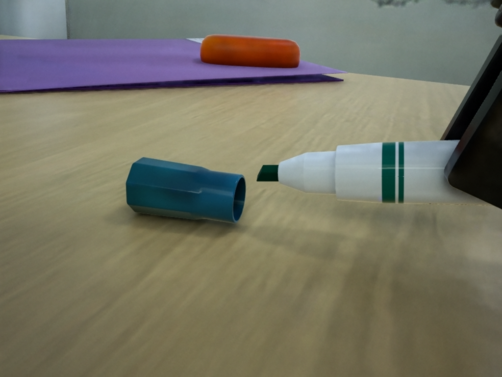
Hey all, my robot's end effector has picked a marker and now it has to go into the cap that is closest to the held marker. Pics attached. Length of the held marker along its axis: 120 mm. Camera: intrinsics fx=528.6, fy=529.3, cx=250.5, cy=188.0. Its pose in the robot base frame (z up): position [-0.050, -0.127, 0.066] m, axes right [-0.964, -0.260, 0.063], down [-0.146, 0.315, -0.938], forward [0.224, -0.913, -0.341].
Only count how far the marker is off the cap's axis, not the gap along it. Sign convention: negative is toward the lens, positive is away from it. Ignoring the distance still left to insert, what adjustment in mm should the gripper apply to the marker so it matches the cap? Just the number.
-3
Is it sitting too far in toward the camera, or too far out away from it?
Too far out away from it
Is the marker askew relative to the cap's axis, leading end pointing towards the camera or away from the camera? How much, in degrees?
away, 2°
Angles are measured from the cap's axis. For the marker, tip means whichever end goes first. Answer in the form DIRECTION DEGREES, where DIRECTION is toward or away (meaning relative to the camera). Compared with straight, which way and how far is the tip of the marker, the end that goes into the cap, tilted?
away 2
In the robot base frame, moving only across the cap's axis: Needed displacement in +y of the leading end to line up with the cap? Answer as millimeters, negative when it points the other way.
6
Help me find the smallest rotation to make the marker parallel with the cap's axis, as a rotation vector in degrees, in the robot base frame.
[0, -8, 0]
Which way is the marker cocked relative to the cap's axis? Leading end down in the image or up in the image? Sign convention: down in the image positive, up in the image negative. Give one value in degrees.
7
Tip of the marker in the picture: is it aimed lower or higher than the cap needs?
lower
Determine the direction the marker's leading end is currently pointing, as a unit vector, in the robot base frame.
[0.99, 0.01, -0.15]
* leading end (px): [256, 175]
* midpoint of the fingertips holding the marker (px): [474, 181]
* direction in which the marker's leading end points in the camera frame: [-0.96, 0.00, 0.26]
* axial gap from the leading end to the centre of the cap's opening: 3 mm
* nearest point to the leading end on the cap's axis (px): [250, 200]
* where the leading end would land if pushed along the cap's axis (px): [245, 173]
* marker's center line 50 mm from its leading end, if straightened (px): [429, 197]
